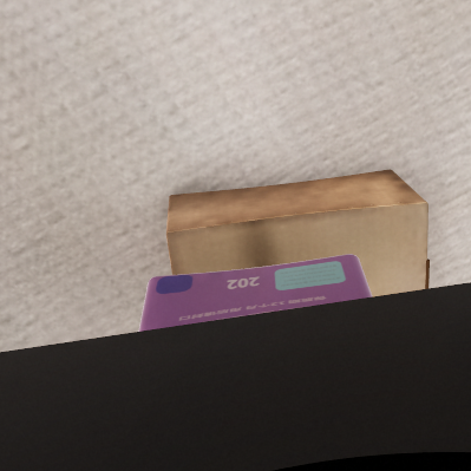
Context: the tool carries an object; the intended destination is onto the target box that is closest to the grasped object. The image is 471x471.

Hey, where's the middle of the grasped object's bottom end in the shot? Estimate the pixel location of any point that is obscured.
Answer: (265, 334)

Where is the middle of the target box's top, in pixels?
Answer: (307, 308)

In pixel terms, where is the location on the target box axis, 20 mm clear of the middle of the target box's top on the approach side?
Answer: (315, 331)

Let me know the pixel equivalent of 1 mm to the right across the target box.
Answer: 2.2

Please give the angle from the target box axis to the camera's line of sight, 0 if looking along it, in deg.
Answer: 31°

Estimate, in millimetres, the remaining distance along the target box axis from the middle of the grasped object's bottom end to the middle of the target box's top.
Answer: 57 mm

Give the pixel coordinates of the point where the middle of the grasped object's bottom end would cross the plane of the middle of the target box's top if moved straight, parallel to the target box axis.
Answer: (253, 264)

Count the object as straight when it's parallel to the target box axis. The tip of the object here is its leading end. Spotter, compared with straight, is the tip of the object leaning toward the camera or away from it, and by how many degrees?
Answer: Toward the camera, 4°

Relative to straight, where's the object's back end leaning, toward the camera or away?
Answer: It's leaning away from the camera.

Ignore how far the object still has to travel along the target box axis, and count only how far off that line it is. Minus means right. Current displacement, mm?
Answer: 19 mm

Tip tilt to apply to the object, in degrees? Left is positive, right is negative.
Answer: +4°

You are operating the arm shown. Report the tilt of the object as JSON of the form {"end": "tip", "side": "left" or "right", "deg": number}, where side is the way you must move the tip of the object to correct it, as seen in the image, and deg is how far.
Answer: {"end": "tip", "side": "left", "deg": 4}

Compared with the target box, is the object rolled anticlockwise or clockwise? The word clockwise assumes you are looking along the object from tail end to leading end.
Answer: Anticlockwise

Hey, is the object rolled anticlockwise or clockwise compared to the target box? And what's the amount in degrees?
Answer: Anticlockwise, 4°

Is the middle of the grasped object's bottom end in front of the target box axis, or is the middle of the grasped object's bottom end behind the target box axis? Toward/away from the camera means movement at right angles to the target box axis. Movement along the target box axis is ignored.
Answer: In front

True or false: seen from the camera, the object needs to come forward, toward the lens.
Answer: False
